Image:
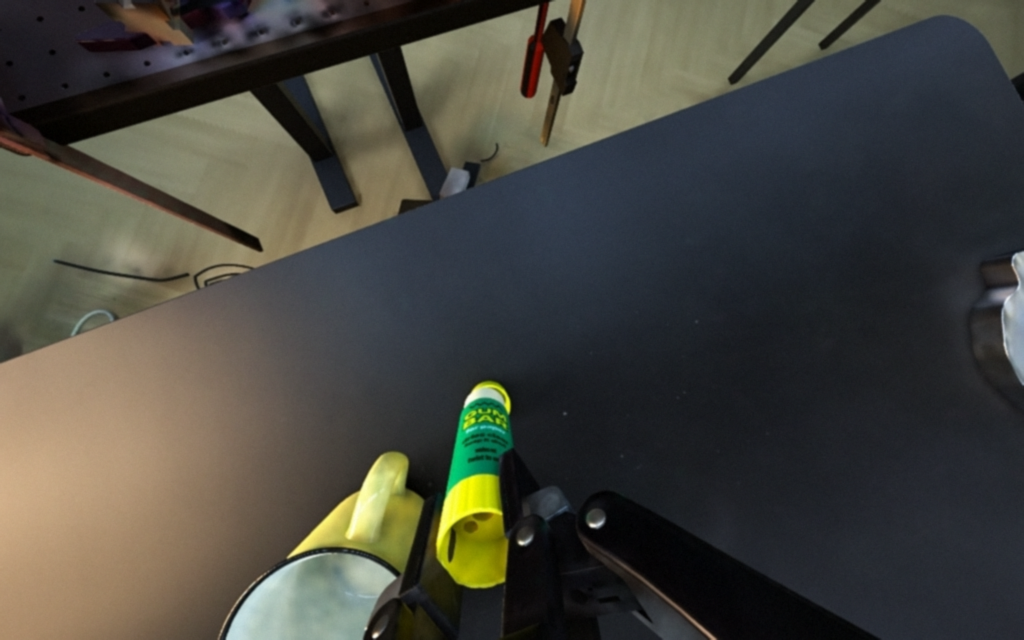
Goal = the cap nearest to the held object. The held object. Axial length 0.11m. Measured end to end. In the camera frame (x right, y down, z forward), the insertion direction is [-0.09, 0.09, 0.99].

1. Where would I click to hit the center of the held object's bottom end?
x=485, y=404

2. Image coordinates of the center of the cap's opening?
x=489, y=406

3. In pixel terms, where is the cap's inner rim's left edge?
x=469, y=406

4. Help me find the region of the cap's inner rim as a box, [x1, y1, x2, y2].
[469, 387, 508, 426]

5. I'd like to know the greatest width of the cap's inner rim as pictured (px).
39 px

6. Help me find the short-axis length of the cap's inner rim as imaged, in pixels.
38 px

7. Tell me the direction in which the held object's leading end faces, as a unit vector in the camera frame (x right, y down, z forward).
[-0.08, -0.15, 0.99]

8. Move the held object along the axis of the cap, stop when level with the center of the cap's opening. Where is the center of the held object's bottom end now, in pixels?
x=485, y=401

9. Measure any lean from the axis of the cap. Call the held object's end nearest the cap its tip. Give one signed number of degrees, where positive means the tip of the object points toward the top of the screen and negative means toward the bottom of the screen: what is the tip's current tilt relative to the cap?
14

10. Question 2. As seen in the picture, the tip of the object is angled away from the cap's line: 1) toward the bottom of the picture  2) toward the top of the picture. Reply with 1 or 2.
2

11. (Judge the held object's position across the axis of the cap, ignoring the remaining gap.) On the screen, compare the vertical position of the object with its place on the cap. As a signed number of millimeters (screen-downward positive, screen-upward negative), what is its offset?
-3.8 mm

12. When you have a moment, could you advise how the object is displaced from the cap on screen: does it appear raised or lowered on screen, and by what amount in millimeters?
Raised, 3.8 mm

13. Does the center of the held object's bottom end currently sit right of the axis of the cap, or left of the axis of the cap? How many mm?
left, 3.1 mm

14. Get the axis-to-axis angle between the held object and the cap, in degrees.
14 degrees
